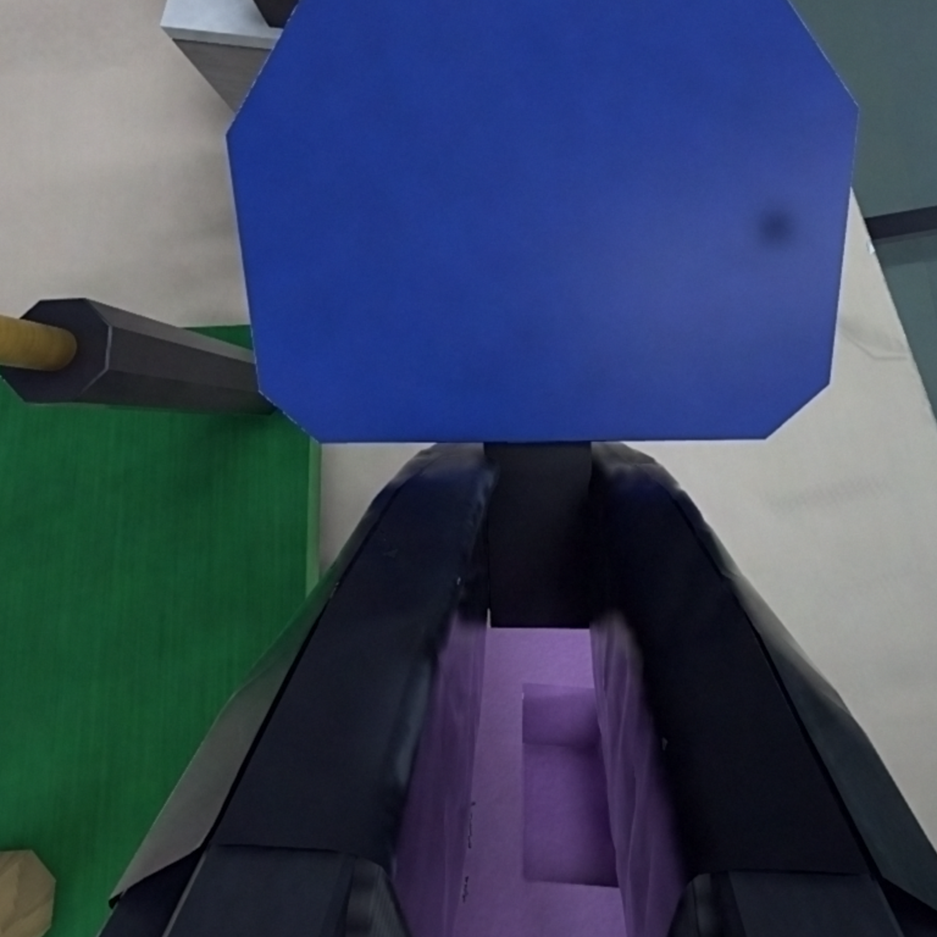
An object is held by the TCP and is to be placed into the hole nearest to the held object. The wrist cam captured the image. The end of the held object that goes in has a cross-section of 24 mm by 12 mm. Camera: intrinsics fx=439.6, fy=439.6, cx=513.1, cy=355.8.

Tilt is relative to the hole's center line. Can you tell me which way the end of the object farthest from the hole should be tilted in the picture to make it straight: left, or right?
Right
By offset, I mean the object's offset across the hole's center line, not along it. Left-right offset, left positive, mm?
8 mm
